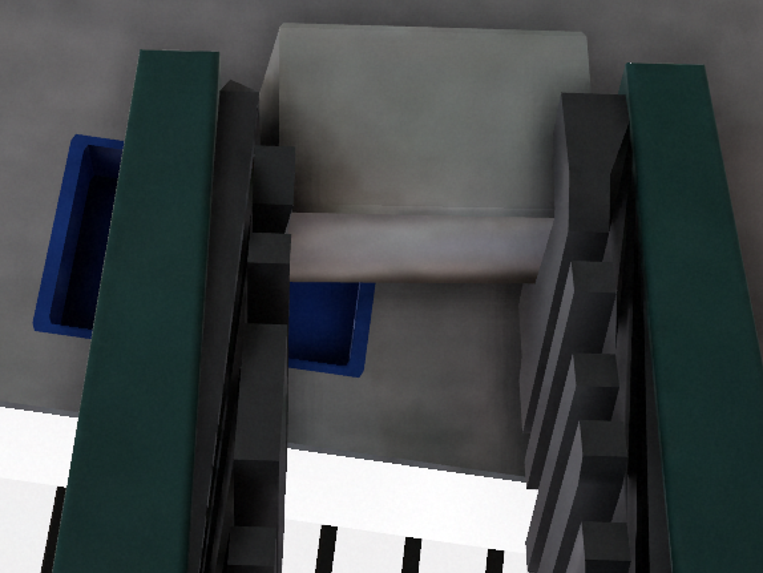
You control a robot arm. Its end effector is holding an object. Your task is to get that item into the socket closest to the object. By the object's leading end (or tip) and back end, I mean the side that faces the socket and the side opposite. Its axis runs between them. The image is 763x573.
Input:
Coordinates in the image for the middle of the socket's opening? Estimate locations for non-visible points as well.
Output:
(214, 253)
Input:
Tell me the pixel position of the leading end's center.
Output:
(413, 193)
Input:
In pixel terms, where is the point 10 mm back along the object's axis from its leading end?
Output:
(429, 117)
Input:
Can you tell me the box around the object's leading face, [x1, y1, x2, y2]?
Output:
[252, 104, 578, 285]
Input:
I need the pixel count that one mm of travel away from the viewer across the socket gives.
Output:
14.5
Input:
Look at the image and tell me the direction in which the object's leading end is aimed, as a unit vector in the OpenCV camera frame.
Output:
[-0.07, 0.50, 0.86]
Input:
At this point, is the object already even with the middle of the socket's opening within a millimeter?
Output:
No
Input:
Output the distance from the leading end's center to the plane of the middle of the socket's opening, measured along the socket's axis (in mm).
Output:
21.1 mm
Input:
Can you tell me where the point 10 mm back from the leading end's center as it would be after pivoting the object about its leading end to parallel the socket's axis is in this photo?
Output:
(428, 130)
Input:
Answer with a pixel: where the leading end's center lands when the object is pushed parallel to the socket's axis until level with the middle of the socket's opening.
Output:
(388, 297)
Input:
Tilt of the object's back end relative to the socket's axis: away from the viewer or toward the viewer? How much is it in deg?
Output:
Away, 4°
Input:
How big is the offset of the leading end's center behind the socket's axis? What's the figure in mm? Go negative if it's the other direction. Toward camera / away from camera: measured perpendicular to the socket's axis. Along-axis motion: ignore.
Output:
-2.0
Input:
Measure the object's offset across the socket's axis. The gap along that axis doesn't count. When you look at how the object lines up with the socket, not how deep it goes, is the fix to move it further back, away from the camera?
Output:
Yes
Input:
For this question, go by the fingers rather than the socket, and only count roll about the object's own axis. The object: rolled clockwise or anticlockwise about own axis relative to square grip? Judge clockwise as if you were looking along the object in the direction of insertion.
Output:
Anticlockwise
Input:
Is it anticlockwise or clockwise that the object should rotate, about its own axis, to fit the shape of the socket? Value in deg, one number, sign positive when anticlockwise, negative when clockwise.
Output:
-8
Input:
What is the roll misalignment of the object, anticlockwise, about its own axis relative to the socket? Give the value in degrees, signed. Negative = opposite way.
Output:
8
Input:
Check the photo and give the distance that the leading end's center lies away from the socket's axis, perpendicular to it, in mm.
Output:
12.0 mm
